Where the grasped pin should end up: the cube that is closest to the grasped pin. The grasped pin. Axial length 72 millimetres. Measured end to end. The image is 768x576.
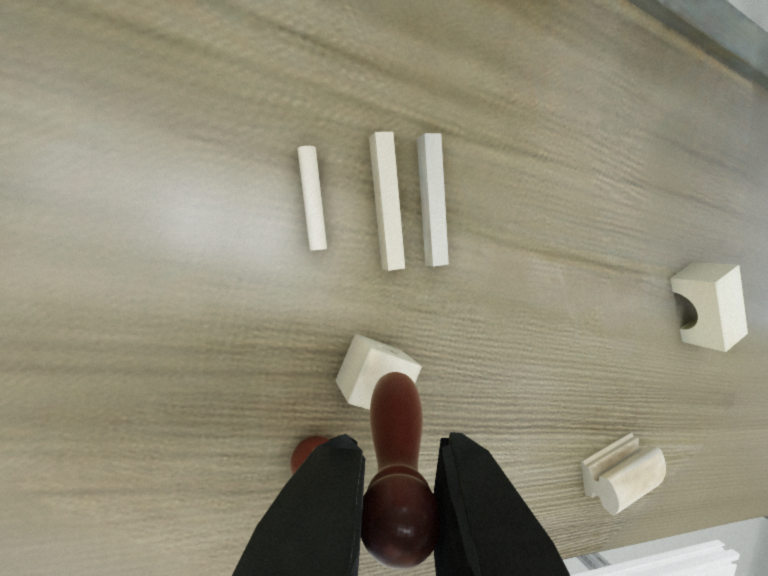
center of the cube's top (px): [386, 384]
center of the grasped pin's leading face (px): [395, 391]
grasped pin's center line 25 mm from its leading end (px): [396, 424]
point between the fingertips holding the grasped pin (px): [397, 483]
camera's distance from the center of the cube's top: 17.4 cm
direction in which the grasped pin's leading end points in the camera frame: [0.02, -0.14, 0.99]
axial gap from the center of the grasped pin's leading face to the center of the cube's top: 26.2 mm
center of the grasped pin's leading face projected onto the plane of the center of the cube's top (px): [374, 368]

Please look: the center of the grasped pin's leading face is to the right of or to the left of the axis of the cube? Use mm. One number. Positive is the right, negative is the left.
-6.3

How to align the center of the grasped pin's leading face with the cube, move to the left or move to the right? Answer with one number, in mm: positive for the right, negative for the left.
6.3

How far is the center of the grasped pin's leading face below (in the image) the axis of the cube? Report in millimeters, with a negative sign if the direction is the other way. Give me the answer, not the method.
-9.0

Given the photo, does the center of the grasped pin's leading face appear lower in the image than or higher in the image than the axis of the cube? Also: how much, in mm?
9.0 mm higher

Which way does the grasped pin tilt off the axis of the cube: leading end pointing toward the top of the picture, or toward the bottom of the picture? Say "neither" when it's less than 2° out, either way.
neither
